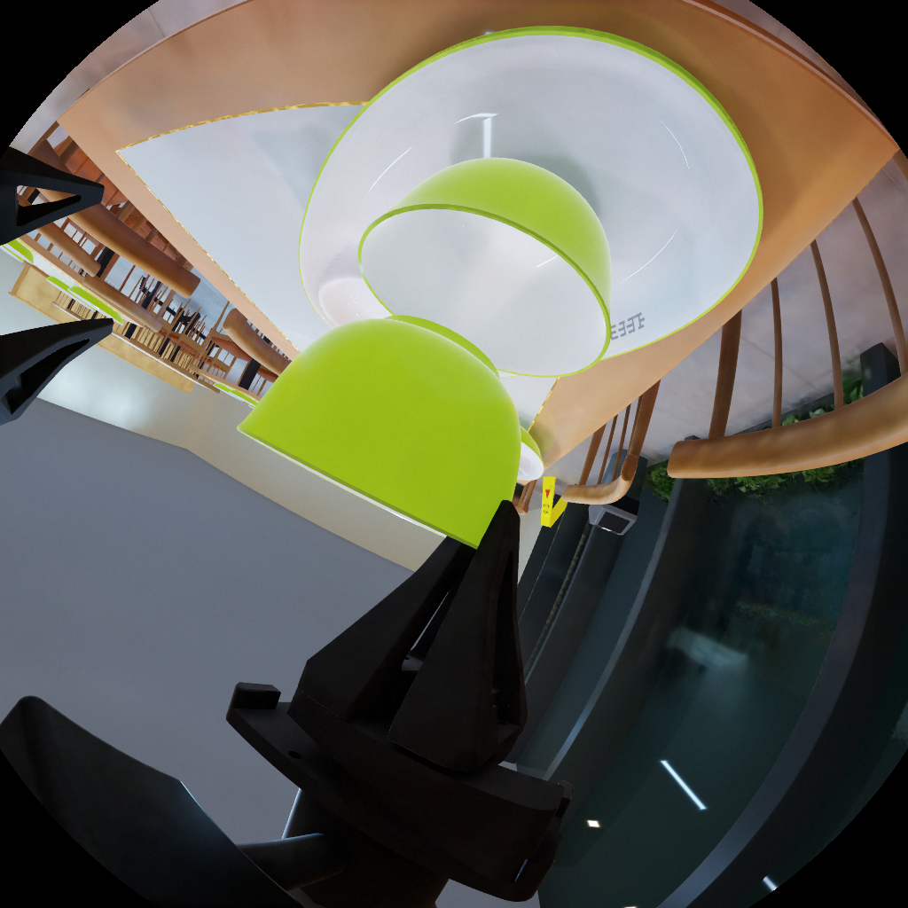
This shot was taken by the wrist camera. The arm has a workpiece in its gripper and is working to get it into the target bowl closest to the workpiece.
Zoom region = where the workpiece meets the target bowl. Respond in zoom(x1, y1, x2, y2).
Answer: zoom(170, 0, 680, 510)
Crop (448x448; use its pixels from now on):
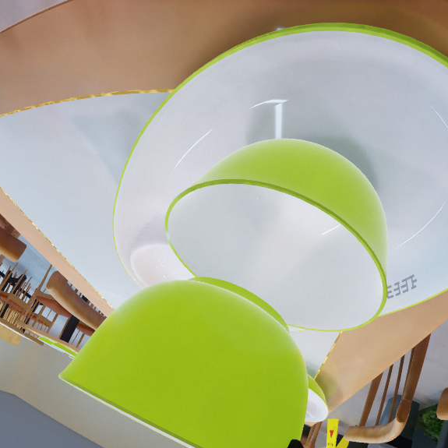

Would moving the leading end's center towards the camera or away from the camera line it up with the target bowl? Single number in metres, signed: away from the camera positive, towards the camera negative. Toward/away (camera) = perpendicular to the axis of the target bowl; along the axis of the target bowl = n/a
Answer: -0.0134

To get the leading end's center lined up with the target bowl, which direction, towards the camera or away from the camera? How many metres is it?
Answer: 0.0134 m towards

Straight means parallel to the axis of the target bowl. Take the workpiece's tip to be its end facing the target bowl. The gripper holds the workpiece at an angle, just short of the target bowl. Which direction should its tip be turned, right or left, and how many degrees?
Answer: Left, 3 degrees

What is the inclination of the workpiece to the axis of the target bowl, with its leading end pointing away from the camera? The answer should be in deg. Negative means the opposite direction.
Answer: 4

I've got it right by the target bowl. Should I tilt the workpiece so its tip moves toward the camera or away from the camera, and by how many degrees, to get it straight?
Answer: Tip toward the camera, 4°

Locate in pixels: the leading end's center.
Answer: (233, 316)

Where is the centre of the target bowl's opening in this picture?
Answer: (269, 271)

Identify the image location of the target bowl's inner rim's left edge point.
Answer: (167, 228)

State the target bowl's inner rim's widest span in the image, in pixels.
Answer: 228

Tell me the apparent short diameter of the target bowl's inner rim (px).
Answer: 120

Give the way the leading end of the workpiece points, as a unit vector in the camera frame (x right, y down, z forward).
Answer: [0.41, -0.88, 0.22]

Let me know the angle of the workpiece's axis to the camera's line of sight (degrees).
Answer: 66

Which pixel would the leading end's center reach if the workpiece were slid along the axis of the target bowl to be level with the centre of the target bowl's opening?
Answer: (252, 277)
